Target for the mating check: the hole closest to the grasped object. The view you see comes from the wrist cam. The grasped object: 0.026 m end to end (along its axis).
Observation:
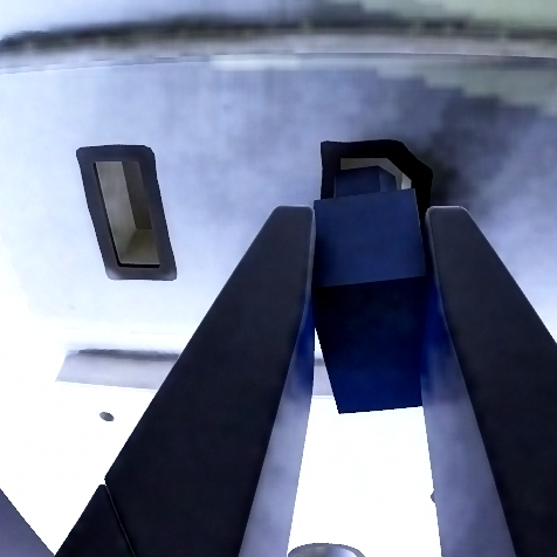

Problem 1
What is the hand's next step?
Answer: It's lined up and straight, so guide it straight in.
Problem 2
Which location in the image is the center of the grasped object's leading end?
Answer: [371, 216]
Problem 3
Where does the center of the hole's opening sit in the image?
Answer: [375, 214]
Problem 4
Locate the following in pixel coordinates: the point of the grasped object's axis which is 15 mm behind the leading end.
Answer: [375, 287]
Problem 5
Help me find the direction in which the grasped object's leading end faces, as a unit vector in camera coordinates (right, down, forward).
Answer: [0.02, -0.54, 0.84]
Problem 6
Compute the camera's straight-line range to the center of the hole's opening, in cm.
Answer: 8.6 cm
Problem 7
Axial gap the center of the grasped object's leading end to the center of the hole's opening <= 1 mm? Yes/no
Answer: Yes
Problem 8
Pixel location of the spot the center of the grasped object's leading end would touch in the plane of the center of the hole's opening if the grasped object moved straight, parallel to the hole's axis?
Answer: [371, 214]
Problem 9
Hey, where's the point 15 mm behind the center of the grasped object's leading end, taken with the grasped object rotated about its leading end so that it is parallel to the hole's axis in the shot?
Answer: [377, 284]
